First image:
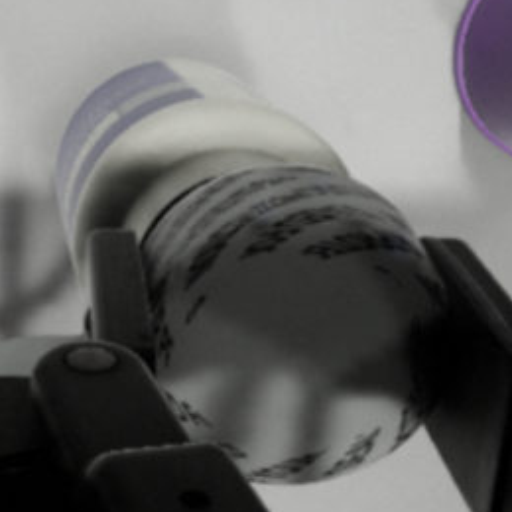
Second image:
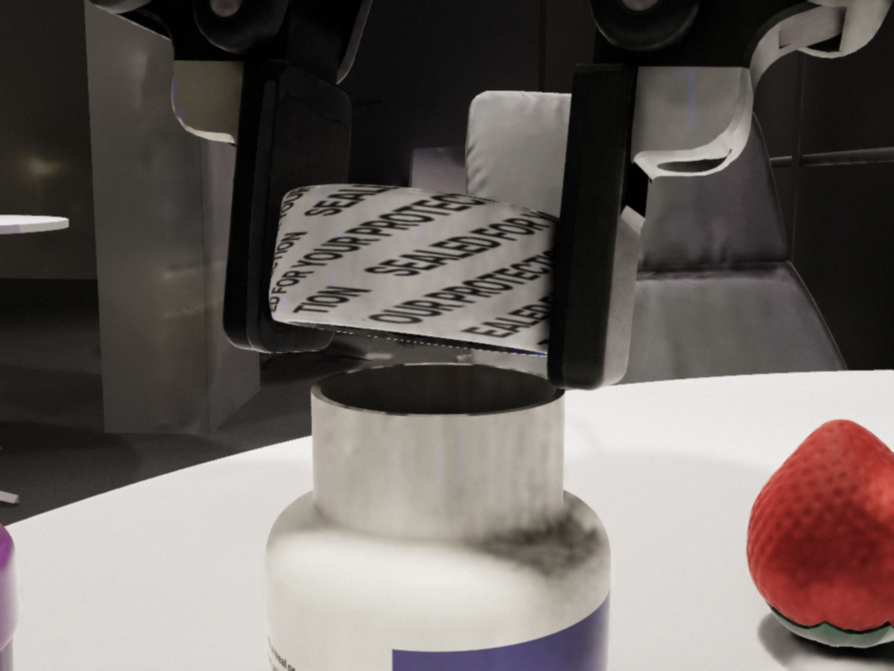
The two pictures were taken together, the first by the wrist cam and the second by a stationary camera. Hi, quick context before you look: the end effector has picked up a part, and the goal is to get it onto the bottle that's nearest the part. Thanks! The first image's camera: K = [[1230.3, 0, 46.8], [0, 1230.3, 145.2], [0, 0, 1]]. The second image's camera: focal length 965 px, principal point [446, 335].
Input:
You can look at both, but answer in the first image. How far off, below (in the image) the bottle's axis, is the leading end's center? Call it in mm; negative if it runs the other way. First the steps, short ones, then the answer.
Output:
Leading end at [274, 291], bottle at [248, 287]
Gap along the axis ≈ 6.5 mm
Pushed straight on, it lands at [264, 277]
Its miss has a component of 9.0 px up in the image
Scale that way ≈ 6.87 px/mm
Offset = 9.0 / 6.87 = 1.3 mm
Final answer: -1.3
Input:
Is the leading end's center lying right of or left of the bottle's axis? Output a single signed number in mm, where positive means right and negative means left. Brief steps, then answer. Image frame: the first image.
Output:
Leading end at [274, 291], bottle at [248, 287]
Gap along the axis ≈ 6.5 mm
Pushed straight on, it lands at [264, 277]
Its miss has a component of 15.8 px right
Scale that way ≈ 7.08 px/mm
Offset = 15.8 / 7.08 = 2.2 mm
Final answer: 2.2
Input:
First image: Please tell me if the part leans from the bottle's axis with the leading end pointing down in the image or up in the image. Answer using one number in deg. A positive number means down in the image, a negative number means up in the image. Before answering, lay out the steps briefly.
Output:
Leading end at [274, 291]
10 mm back along its center line: [287, 331]
If it were straight, that would be at [292, 315]
The difference has a component of 16.7 px down in the image
At about 7.52 px/mm, that's 16.7 / 7.52 = 2.2 mm
Its rear end leans asin(2.2 / 10) = 13° that way, so its leading end points up in the image
Final answer: -13
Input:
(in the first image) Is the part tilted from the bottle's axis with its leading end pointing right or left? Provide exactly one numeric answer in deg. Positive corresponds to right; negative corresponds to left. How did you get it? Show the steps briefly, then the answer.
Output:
Leading end at [274, 291]
10 mm back along its center line: [287, 331]
If it were straight, that would be at [292, 315]
The difference has a component of 4.4 px left
At about 7.79 px/mm, that's 4.4 / 7.79 = 0.6 mm
Its rear end leans asin(0.6 / 10) = 3° that way, so its leading end points right
Final answer: 3
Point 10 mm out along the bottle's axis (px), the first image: [263, 309]
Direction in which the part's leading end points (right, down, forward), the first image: [0.01, -0.40, 0.92]
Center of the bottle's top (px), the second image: [438, 386]
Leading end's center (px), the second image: [419, 339]
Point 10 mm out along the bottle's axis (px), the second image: [438, 311]
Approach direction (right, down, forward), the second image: [0.00, 0.99, 0.16]
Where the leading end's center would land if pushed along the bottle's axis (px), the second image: [419, 387]
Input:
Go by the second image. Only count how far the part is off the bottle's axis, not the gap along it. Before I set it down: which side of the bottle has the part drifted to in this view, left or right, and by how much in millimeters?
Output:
Left, 2.5 millimeters
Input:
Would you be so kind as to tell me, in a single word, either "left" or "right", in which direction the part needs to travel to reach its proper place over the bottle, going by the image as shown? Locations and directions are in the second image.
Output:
right
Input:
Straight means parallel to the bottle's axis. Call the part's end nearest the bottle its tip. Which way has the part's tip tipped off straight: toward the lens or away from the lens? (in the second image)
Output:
Toward the lens, by 11°.
